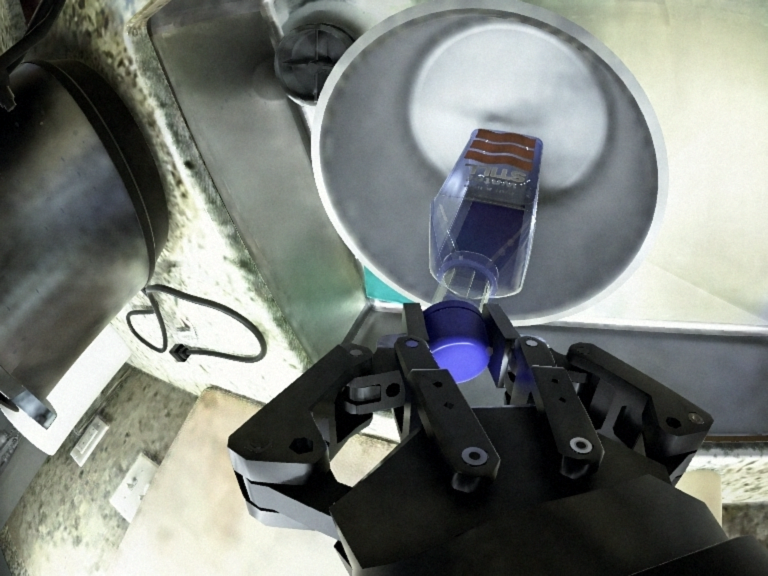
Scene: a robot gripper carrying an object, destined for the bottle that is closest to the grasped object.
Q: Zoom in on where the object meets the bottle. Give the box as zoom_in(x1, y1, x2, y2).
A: zoom_in(390, 240, 520, 370)
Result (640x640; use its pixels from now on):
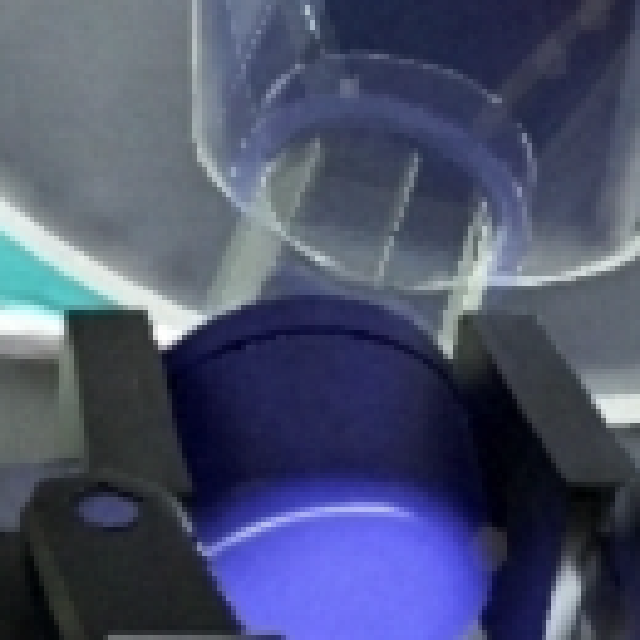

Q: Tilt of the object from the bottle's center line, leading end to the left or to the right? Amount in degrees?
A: 21° left

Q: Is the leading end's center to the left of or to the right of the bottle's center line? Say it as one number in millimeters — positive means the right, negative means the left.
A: -1

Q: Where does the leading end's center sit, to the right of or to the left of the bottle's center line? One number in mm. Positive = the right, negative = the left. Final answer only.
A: -1

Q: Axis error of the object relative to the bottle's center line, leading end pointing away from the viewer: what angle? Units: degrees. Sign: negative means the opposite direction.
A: 9

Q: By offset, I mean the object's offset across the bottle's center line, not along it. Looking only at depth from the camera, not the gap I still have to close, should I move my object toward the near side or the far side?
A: Toward the far side.

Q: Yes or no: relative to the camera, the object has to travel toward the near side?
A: No

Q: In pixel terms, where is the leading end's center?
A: [293, 425]

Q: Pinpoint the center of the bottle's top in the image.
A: [327, 360]

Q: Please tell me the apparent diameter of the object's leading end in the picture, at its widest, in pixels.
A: 340

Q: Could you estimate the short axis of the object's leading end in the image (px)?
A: 240

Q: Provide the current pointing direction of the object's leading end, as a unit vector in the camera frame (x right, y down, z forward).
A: [0.01, -0.63, 0.78]

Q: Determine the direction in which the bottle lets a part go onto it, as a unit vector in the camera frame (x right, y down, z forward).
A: [0.37, -0.65, 0.66]

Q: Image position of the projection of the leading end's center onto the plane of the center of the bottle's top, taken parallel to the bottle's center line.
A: [322, 344]
